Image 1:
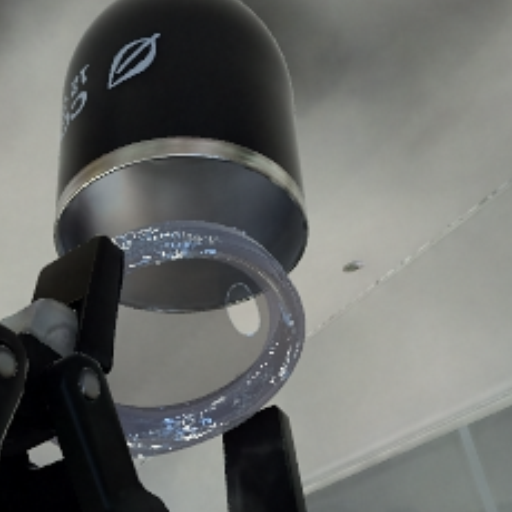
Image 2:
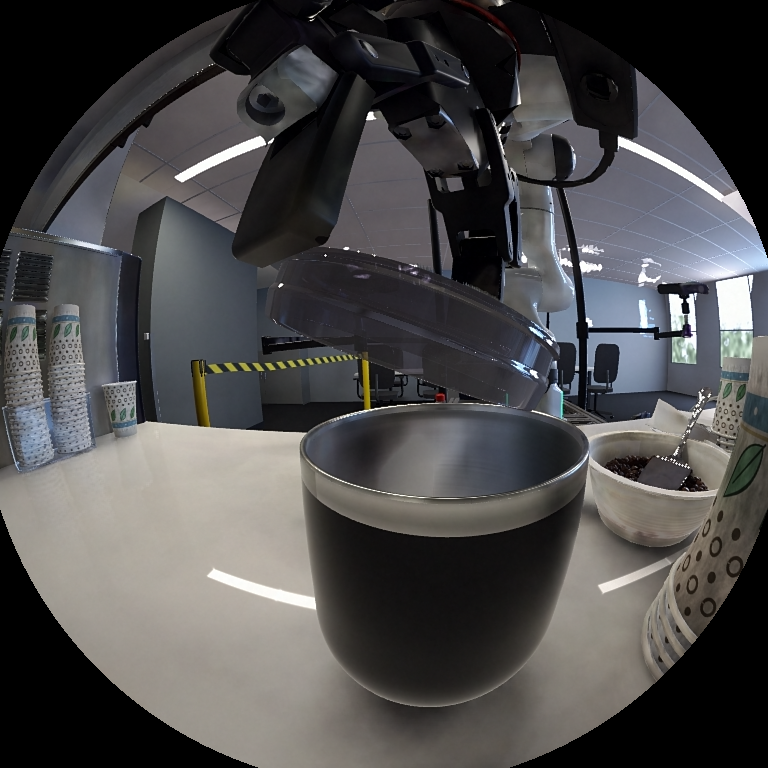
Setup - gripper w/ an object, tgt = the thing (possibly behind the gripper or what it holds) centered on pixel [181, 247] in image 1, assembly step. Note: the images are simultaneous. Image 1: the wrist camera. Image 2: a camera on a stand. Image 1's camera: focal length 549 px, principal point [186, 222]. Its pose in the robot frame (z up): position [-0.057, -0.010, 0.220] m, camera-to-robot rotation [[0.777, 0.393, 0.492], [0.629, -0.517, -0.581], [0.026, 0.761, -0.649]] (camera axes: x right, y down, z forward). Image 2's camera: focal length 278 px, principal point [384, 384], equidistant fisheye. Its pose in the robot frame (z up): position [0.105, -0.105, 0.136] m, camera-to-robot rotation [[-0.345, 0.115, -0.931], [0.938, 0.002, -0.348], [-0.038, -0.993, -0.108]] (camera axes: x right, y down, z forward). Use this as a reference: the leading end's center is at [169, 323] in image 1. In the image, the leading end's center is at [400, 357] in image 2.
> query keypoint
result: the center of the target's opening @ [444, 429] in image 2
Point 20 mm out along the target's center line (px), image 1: [183, 302]
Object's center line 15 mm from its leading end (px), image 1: [179, 357]
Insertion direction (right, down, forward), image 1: [-0.03, -0.76, 0.65]
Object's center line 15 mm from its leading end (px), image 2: [419, 304]
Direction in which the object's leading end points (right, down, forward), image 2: [-0.33, 0.93, 0.19]
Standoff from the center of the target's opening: 2.05 cm
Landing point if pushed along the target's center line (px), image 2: [403, 431]
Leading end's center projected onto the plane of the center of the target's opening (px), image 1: [169, 268]

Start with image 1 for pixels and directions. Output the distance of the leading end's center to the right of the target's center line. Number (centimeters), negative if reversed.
-0.43

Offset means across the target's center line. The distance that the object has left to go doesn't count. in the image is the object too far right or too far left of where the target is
too far left

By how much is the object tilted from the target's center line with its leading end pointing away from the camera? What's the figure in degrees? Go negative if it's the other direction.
+19

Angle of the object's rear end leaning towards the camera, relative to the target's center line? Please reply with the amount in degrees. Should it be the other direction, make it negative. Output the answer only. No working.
+19

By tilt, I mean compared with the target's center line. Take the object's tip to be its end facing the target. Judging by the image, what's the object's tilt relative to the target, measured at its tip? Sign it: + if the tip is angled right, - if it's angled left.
-11°

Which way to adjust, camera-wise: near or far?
Near.

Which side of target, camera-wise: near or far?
Far.
